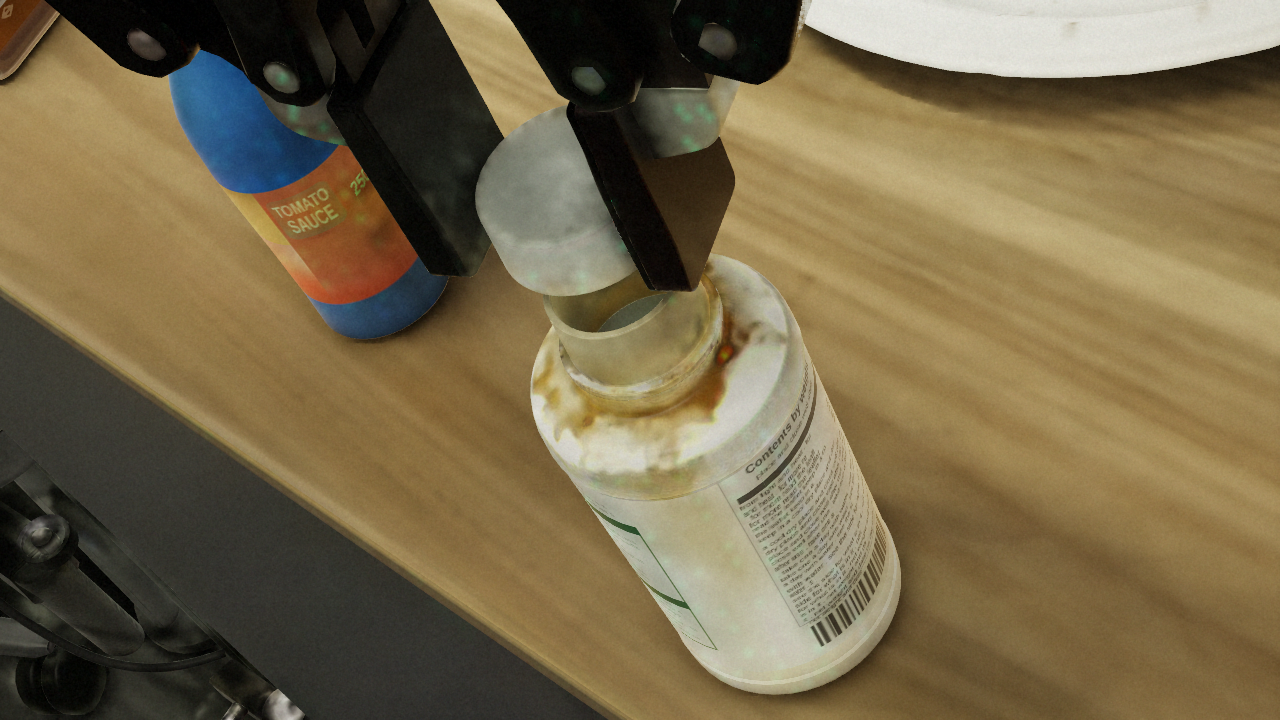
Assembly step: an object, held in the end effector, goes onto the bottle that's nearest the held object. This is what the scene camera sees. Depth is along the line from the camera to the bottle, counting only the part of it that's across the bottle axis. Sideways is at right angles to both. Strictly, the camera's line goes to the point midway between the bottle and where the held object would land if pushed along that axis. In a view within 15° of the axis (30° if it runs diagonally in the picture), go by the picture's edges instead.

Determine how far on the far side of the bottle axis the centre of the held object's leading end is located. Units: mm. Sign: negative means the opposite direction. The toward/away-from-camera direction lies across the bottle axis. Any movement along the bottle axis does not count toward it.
+7.0
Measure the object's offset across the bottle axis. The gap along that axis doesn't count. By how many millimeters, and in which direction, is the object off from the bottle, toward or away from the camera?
7.0 mm away from the camera
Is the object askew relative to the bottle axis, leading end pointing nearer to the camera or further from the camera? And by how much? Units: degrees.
0 degrees
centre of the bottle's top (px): (611, 277)
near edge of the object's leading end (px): (621, 282)
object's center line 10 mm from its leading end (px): (563, 176)
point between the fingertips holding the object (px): (586, 235)
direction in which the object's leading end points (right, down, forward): [0.33, 0.58, 0.75]
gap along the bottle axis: 5.0 mm
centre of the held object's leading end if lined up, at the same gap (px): (599, 256)
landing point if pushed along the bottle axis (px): (600, 244)
